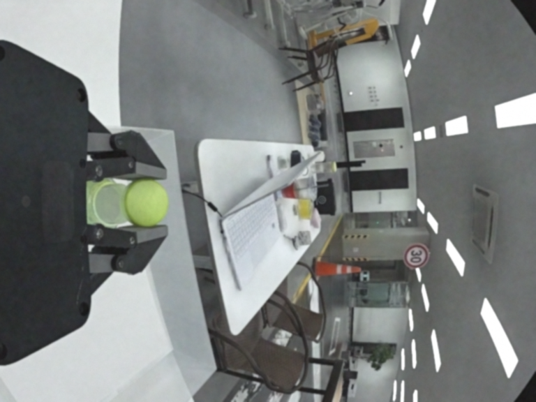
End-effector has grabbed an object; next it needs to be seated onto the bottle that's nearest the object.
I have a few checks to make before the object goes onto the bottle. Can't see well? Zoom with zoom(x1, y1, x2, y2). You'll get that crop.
zoom(80, 160, 180, 260)
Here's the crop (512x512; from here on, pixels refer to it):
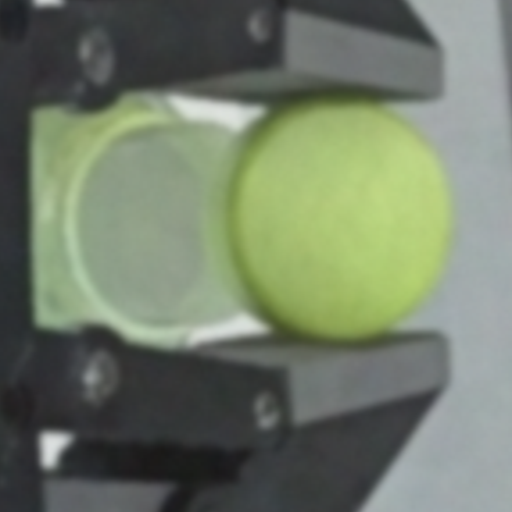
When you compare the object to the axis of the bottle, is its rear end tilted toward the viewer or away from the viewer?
Toward
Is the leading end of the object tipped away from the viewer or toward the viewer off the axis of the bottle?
Away
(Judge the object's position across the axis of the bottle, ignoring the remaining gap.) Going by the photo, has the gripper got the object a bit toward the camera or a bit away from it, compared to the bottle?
A bit away from the camera, 11.9 mm.
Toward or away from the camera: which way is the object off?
Away from the camera
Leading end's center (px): (314, 219)
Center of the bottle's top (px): (203, 223)
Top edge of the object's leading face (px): (309, 100)
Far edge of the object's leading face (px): (421, 213)
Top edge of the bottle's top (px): (199, 118)
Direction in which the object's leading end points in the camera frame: [-0.72, 0.02, 0.70]
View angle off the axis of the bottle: 34 deg
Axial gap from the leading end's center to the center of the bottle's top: 8.0 mm
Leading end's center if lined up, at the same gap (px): (239, 221)
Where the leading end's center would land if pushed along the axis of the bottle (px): (277, 221)
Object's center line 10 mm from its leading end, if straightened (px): (365, 216)
